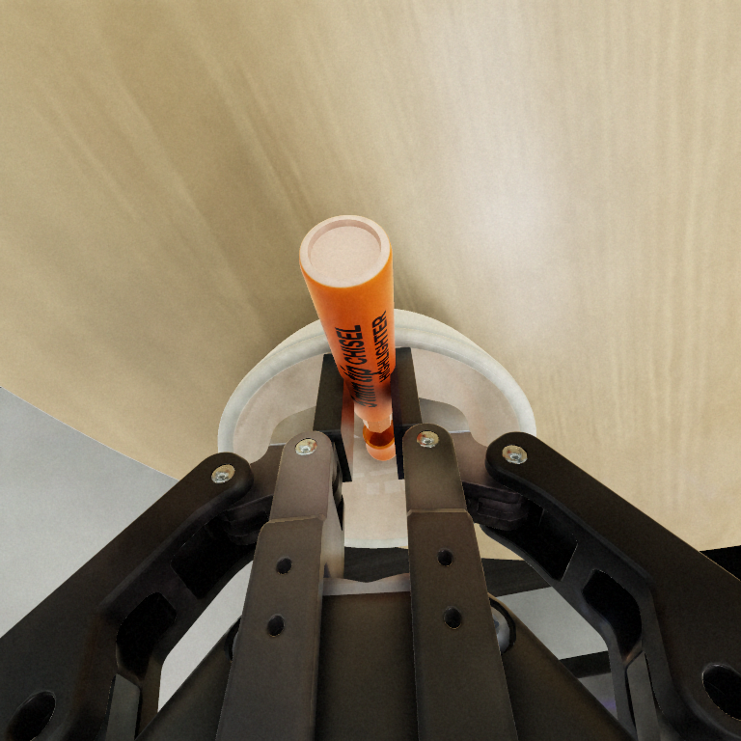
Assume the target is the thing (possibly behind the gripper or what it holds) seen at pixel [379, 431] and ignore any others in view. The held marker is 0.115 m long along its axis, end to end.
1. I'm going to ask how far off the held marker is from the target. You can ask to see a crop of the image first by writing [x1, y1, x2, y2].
[330, 380, 430, 480]
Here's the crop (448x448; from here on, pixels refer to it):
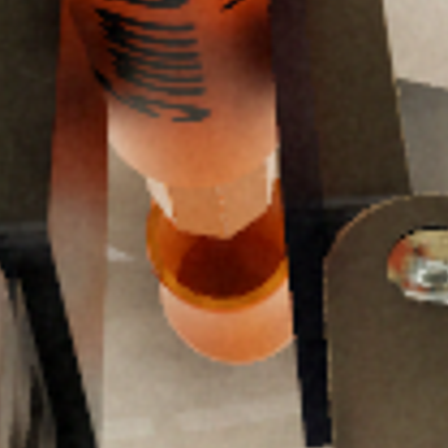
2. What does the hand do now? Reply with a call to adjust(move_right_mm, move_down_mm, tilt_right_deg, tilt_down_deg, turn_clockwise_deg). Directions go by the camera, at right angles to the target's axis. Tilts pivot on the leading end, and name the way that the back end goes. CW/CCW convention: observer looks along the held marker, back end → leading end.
adjust(0.1, 1.9, 0, 0, 0)
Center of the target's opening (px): (222, 232)
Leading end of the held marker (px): (212, 175)
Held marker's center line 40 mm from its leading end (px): (187, 39)
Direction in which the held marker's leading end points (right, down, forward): [0.07, 0.39, 0.92]
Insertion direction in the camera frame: [0.08, 0.39, 0.92]
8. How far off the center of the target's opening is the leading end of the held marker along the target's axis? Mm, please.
Hard to tell from nearly end-on: about 6 to 26 mm. A side view would settle it.
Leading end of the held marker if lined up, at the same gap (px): (214, 193)
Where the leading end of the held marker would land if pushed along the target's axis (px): (221, 215)
